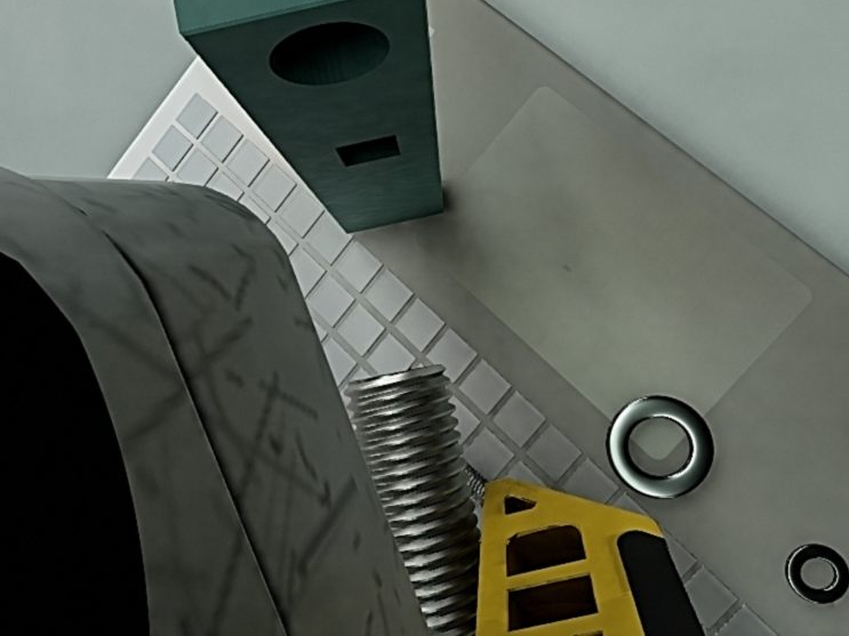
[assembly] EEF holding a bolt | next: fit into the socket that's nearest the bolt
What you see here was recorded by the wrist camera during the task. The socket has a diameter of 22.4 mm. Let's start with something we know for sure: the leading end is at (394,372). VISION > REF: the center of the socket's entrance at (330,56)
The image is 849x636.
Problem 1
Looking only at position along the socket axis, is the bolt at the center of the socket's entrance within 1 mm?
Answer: no

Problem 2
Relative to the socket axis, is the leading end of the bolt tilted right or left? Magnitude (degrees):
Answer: 1 degree right
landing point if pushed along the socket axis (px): (330,63)
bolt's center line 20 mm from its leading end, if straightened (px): (416,483)

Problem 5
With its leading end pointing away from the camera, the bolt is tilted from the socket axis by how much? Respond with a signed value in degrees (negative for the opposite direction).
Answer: -1

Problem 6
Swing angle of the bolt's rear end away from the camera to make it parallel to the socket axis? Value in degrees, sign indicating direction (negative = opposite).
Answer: -1

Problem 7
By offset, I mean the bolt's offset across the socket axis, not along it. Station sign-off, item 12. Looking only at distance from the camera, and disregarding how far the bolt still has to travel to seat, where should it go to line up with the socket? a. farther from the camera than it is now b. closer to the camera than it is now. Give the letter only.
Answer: b

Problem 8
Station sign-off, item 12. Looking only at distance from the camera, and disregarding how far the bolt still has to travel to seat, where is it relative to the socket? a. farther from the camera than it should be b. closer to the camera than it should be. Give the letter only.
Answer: a
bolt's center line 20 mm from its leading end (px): (415,483)
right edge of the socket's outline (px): (389,45)
